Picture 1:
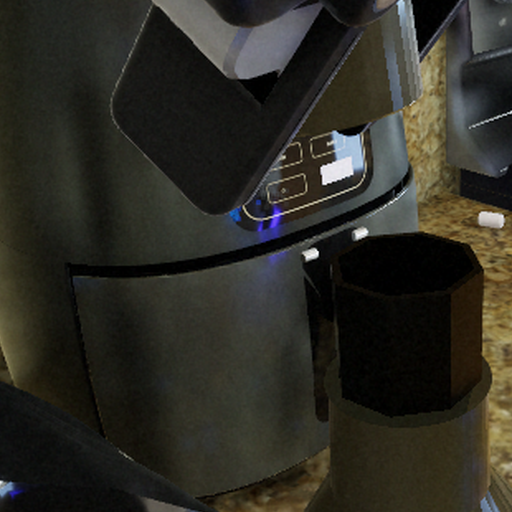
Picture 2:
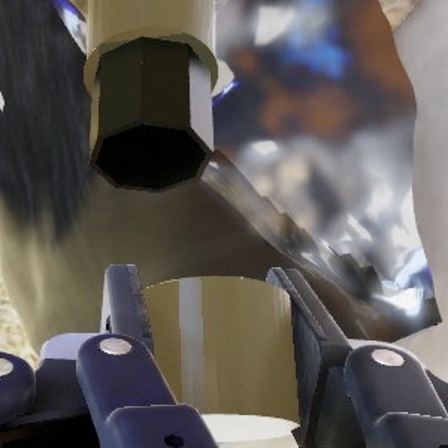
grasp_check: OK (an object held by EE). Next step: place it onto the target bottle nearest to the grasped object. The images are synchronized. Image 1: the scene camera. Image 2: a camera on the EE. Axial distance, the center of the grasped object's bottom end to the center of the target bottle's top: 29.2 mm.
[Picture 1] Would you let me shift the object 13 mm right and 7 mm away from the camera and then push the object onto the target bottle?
No. Swing the object's rear end 7 degrees right and 2 degrees toward the camera, pivoting on its leading end. Then make that move, and slide it straight on.
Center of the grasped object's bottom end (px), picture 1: (314, 107)
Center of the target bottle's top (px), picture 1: (404, 263)
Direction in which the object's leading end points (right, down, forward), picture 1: [0.12, 0.90, 0.42]
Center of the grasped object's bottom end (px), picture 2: (208, 301)
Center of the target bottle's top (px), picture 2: (150, 159)
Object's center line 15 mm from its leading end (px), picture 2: (211, 374)
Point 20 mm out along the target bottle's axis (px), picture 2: (150, 240)
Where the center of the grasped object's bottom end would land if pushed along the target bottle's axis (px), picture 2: (204, 182)
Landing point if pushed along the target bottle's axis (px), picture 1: (327, 286)
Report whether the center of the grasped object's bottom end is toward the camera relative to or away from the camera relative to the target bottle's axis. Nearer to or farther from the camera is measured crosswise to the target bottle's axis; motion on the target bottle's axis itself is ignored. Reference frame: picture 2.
Away
